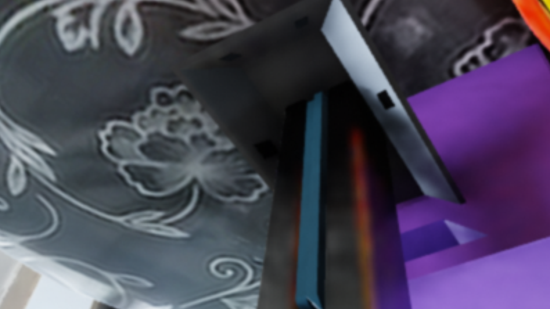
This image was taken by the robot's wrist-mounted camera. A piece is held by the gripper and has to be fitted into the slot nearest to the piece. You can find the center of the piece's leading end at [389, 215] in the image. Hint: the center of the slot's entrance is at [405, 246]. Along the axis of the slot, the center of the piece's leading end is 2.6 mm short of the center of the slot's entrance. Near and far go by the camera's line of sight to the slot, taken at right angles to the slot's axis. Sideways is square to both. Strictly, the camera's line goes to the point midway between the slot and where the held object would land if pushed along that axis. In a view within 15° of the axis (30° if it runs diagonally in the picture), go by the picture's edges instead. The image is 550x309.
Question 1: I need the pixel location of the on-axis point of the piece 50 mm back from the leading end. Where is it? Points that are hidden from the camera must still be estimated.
[293, 76]
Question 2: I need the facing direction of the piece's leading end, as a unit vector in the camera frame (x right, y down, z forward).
[0.50, 0.73, 0.46]
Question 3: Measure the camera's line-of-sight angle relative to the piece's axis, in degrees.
46°
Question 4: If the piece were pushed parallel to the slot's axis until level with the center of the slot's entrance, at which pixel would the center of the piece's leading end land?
[394, 221]
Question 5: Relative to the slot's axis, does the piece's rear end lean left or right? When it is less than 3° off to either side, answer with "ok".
ok
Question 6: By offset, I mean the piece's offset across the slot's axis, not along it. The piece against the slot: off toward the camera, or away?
away
